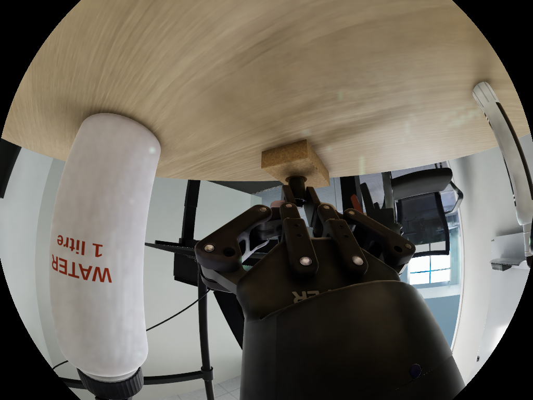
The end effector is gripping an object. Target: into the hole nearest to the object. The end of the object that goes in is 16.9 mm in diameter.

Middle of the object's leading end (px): [296, 180]
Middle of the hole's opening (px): [296, 179]
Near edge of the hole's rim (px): [295, 175]
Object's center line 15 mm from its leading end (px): [296, 194]
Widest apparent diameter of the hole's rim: 22 px
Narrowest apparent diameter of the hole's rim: 8 px
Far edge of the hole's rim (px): [296, 183]
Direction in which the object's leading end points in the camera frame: [0.03, -0.91, 0.42]
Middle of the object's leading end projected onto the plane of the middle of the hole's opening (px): [295, 175]
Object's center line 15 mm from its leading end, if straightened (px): [296, 195]
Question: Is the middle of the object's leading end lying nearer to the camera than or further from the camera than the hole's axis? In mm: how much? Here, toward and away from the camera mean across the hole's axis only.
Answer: Can't tell exactly from this view: somewhere between 18 mm nearer and 6 mm nearer. I'd look again from closer, or from another side.
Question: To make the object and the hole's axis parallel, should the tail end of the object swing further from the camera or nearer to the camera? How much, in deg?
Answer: 9° further
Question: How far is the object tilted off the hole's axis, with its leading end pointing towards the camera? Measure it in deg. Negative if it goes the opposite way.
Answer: -9
